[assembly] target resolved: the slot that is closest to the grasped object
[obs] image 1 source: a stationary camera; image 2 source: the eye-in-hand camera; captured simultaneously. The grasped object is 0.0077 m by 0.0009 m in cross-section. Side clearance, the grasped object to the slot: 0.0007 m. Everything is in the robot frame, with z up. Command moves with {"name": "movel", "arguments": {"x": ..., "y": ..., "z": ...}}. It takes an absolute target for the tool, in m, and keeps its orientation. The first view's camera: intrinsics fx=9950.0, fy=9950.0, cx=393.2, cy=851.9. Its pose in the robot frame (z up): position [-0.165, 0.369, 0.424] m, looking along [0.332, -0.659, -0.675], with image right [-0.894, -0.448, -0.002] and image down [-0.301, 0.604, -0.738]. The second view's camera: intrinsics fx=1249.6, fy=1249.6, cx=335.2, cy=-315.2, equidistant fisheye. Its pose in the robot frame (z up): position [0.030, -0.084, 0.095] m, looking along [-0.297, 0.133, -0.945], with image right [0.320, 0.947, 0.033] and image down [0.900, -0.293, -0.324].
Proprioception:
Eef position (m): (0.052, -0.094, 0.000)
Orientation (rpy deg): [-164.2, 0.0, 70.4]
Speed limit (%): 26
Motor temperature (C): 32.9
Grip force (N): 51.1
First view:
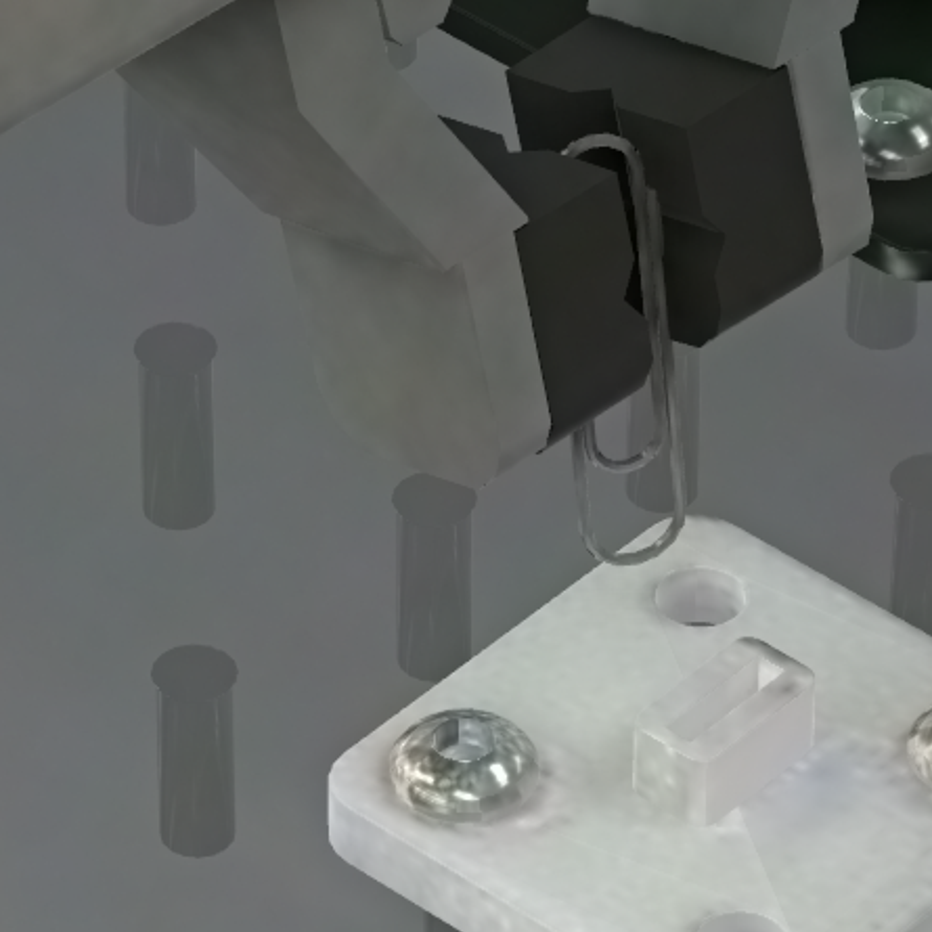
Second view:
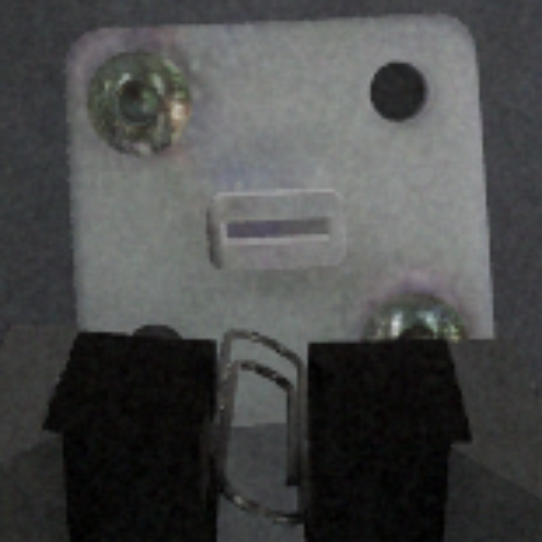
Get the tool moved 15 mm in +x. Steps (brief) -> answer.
Now at (0.052, -0.094, 0.000)
Move by (0.015, 0.000, 0.000)
x: 0.052 + 0.015 = 0.067
y: -0.094 + 0.000 = -0.094
z: 0.000 + 0.000 = 0.000
So: {"name": "movel", "arguments": {"x": 0.067, "y": -0.094, "z": 0.000}}

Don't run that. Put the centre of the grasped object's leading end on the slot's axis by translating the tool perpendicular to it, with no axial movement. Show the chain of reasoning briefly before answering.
Now at (0.052, -0.094, 0.000)
Move by (-0.008, 0.004, 0.000)
x: 0.052 - 0.008 = 0.044
y: -0.094 + 0.004 = -0.090
z: 0.000 + 0.000 = 0.000
So: {"name": "movel", "arguments": {"x": 0.044, "y": -0.090, "z": 0.000}}
